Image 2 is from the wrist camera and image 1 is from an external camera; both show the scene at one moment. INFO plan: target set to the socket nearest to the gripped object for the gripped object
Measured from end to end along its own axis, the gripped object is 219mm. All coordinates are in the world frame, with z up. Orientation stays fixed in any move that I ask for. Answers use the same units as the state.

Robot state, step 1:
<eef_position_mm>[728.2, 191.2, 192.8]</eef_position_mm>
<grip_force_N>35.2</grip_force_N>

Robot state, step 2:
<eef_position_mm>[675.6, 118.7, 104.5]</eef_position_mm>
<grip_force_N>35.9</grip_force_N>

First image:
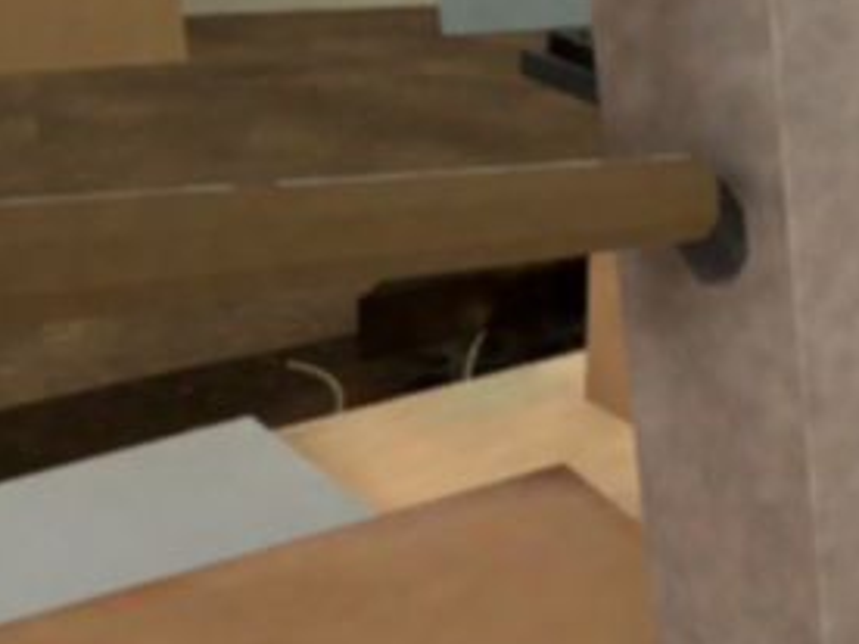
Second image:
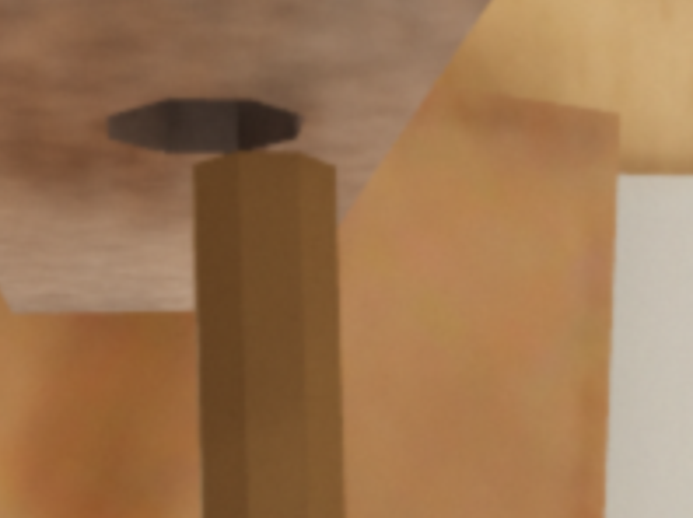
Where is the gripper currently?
[675.6, 118.7, 104.5]
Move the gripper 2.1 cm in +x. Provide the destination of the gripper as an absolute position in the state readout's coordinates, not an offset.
[696.6, 118.7, 104.5]
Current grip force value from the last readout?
35.9 N
